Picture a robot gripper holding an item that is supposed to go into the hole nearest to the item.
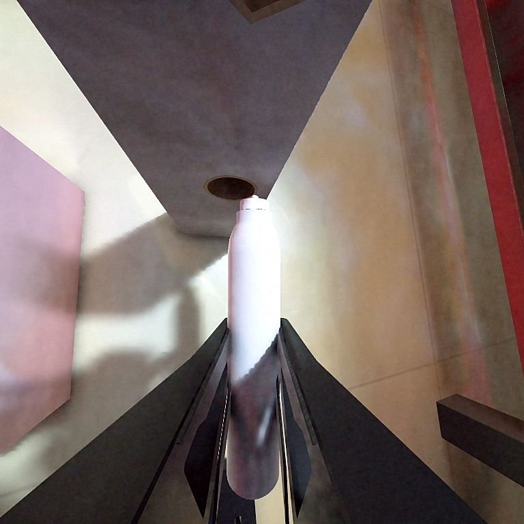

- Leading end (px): [254, 195]
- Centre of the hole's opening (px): [231, 189]
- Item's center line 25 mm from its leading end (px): [254, 252]
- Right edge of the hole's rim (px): [254, 190]
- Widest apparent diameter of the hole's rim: 48 px
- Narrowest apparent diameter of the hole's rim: 22 px
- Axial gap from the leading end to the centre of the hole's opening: 7.9 mm
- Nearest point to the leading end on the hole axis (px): [231, 205]
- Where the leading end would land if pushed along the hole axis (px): [254, 178]
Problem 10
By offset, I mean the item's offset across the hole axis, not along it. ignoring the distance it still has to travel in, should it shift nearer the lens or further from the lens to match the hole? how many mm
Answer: further from the lens, 12.1 mm
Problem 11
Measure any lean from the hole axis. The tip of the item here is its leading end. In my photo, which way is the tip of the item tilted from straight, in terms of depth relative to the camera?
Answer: Toward the camera
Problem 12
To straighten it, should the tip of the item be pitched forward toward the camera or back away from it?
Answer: The tip should be pitched back away from the camera.
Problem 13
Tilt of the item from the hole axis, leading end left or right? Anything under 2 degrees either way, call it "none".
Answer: none
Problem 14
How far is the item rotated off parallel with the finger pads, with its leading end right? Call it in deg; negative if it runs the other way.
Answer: 0
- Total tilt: 7 degrees
